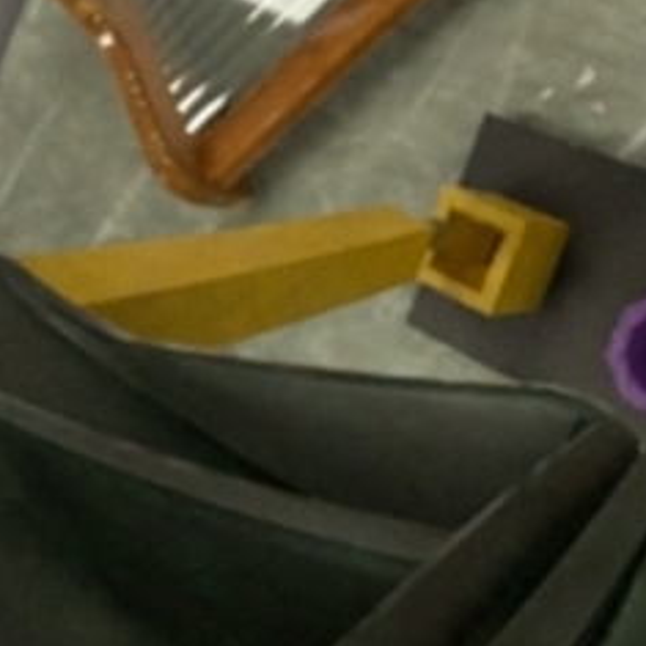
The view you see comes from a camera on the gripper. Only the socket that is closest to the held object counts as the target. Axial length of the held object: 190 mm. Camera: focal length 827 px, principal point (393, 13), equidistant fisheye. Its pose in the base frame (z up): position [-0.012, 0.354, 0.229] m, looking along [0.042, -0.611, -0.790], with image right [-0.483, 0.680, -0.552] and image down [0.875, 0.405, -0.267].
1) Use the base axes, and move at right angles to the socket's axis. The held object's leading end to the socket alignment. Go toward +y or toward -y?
+y
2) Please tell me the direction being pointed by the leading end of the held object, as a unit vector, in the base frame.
[-0.09, -0.17, -0.98]
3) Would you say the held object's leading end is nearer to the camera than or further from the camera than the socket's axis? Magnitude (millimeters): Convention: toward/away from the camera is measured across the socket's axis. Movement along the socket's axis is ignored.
6 mm further
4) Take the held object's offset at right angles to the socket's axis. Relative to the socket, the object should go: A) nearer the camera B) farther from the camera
A
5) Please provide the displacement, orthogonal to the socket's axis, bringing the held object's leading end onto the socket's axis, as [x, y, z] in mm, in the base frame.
[0.4, 7.6, 0.0]
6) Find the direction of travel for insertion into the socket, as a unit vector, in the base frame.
[0.00, 0.00, -1.00]
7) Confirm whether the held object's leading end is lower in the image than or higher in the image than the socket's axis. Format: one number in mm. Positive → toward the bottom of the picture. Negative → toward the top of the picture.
-4
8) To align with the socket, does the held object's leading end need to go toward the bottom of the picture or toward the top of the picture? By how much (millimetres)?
4 mm down
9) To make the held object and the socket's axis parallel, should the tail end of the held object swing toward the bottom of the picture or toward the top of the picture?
up
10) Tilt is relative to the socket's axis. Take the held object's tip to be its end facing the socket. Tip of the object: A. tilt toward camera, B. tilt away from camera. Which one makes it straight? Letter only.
A
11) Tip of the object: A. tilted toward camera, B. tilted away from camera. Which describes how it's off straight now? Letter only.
B
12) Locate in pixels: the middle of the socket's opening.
(466, 249)
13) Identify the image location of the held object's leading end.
(440, 231)
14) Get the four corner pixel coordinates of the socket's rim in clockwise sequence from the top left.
(451, 207), (505, 231), (481, 292), (428, 266)
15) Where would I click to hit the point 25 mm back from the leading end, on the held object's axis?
(394, 244)
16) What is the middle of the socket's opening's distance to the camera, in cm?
21.4 cm
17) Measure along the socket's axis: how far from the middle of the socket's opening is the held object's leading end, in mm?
3 mm
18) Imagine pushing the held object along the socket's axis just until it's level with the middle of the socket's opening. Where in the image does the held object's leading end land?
(445, 232)
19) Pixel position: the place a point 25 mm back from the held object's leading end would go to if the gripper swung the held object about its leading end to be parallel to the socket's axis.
(386, 226)
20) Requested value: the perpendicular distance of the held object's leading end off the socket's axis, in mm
8
